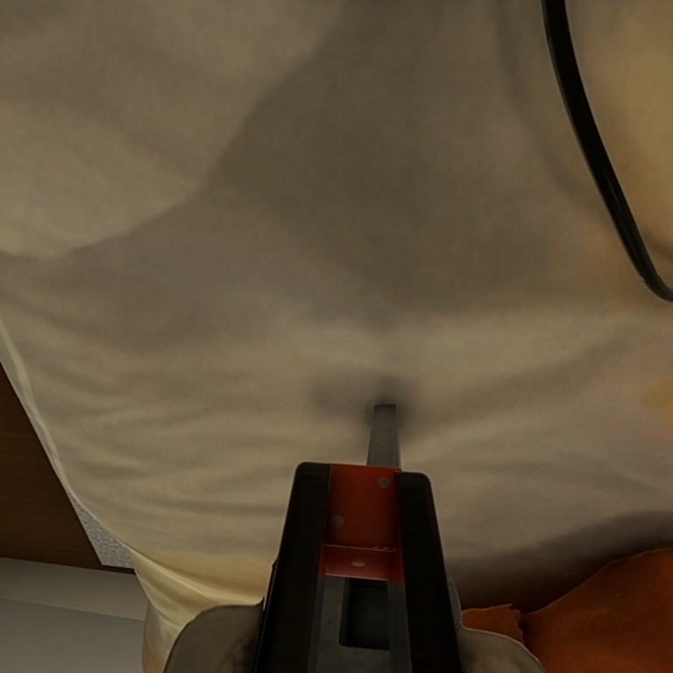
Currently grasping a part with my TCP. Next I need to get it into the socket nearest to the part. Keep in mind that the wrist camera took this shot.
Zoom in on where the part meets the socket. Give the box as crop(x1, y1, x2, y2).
crop(280, 443, 510, 673)
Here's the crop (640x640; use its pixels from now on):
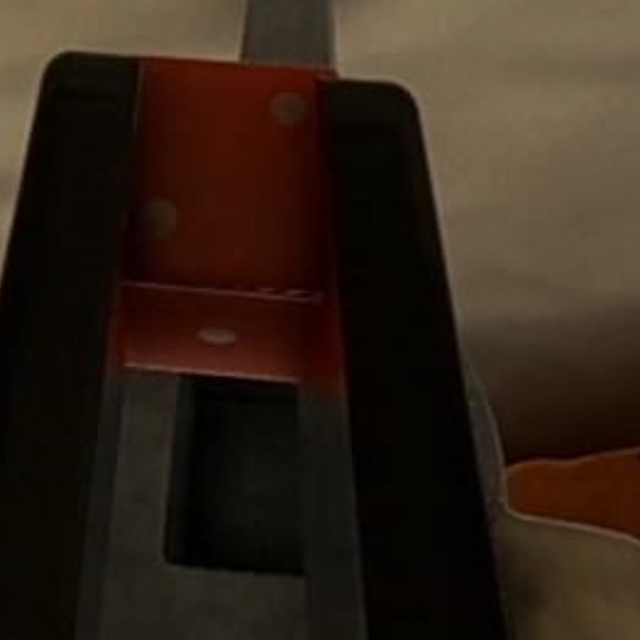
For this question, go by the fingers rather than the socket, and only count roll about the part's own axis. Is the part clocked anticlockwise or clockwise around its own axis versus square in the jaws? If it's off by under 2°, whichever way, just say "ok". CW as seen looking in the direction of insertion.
ok
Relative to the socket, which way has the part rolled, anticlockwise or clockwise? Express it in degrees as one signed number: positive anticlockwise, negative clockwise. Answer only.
2
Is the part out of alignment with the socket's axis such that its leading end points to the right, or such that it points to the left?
Left
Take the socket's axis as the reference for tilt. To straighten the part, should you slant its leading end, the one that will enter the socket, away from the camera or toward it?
toward
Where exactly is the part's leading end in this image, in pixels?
[219, 265]
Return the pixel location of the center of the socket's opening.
[266, 458]
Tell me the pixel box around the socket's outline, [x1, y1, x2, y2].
[159, 354, 366, 581]
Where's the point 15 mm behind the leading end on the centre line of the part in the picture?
[225, 169]
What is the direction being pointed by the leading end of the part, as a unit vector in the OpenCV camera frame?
[0.01, 0.75, 0.66]
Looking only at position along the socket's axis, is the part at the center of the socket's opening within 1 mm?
No
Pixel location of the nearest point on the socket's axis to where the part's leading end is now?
[211, 267]
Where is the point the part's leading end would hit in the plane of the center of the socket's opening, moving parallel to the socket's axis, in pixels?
[272, 456]
